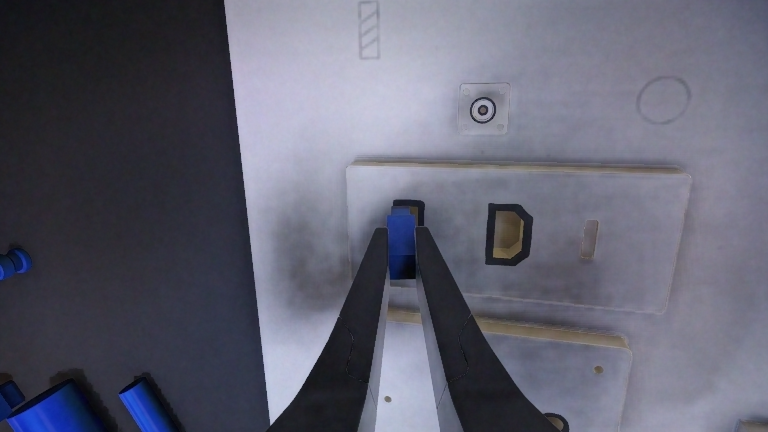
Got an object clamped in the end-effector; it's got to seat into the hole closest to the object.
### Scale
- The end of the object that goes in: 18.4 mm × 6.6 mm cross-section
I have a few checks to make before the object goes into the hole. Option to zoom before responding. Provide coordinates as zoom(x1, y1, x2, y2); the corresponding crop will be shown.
zoom(330, 160, 440, 270)
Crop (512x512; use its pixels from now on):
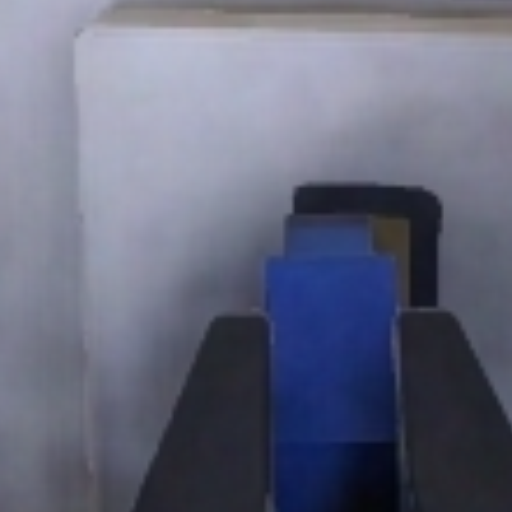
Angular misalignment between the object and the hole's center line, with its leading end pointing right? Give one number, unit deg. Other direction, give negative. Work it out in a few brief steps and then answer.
Leading end at (329, 313)
20 mm back along its center line: (336, 453)
If it were straight, that would be at (273, 397)
The difference has a component of 60.8 px right
At about 13.65 px/mm, that's 60.8 / 13.65 = 4.5 mm
Its tail end leans asin(4.5 / 20) = 13° that way, so its leading end points left
Answer: -13
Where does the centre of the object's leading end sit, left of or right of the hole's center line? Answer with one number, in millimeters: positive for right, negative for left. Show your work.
Leading end at (329, 313), hole at (365, 328)
Gap along the axis ≈ 3.3 mm
Pushed straight in, it lands at (337, 301)
Its miss has a component of 28.1 px left
Scale that way ≈ 11.85 px/mm
Offset = 28.1 / 11.85 = 2.4 mm
Answer: -2.4
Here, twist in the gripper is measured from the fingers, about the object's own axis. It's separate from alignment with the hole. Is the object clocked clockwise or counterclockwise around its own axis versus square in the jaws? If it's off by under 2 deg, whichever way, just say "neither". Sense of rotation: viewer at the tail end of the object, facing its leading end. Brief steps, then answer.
Across its leading end, its midline runs from (288, 315) to (370, 312)
Square in the fingers, that would run from (288, 315) to (370, 312)
So it's rolled about 0°
Answer: neither
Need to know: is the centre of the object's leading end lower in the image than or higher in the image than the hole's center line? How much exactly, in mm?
Higher, 2.1 mm
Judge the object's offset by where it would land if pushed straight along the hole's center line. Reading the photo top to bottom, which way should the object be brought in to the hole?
Toward the bottom
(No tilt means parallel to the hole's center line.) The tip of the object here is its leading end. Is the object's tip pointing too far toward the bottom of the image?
No
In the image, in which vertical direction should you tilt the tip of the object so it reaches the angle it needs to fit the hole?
Down
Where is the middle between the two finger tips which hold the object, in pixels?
(318, 346)
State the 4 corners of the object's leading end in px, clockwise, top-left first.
(285, 214), (369, 212), (371, 407), (292, 409)
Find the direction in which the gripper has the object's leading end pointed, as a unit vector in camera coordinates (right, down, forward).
[0.01, -0.48, 0.88]
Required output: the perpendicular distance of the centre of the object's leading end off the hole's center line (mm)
3.2 mm
